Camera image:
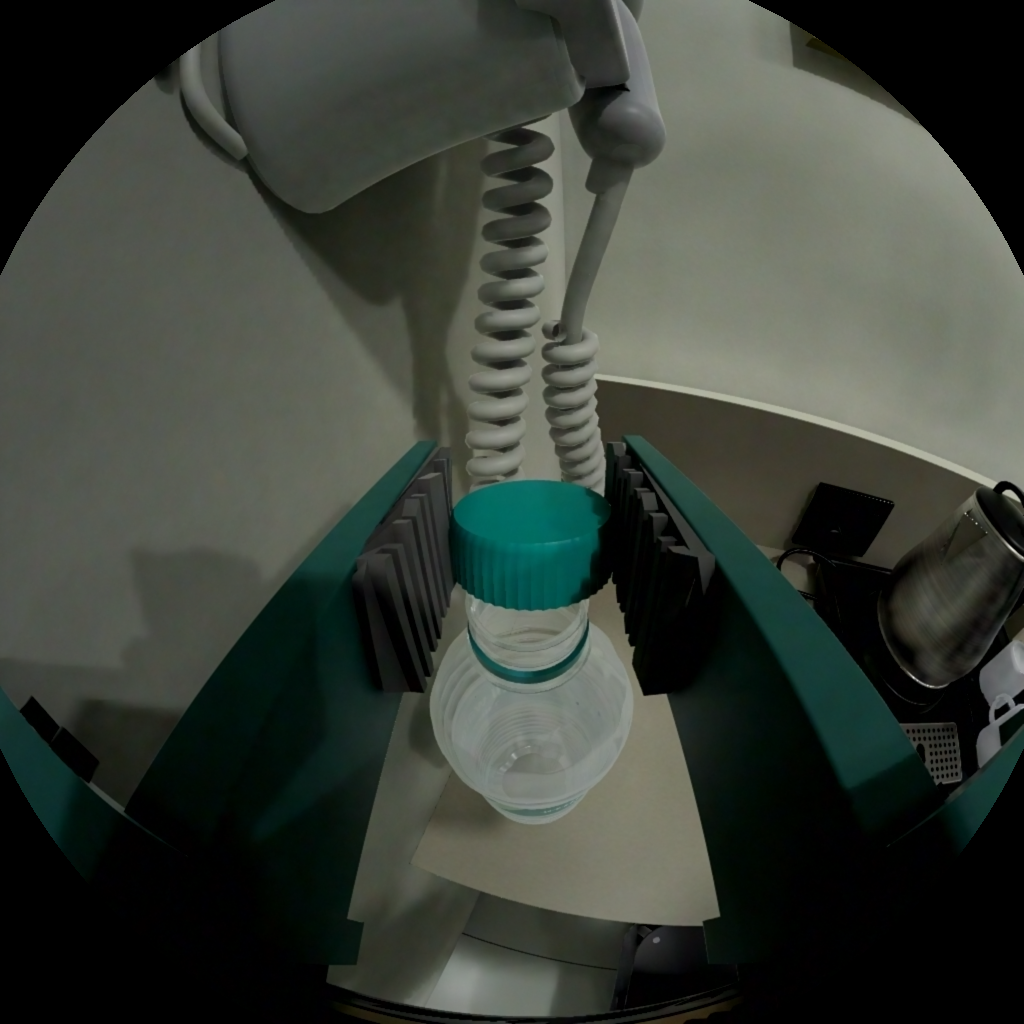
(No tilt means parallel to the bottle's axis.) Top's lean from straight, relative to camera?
18° away from the camera.
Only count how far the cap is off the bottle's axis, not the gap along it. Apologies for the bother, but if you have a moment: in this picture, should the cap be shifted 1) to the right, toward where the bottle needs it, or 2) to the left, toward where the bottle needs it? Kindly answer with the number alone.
2
